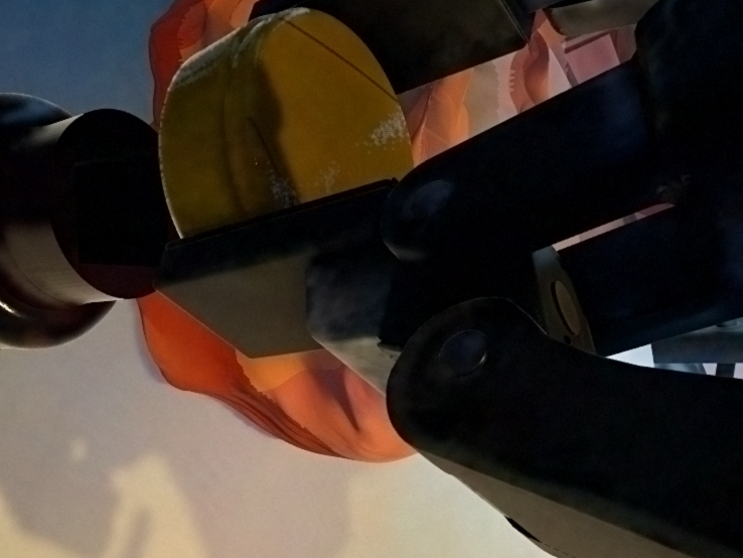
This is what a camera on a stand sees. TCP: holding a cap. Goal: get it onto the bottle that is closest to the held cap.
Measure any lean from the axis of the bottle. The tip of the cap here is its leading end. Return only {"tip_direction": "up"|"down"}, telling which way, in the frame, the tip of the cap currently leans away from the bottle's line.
{"tip_direction": "down"}
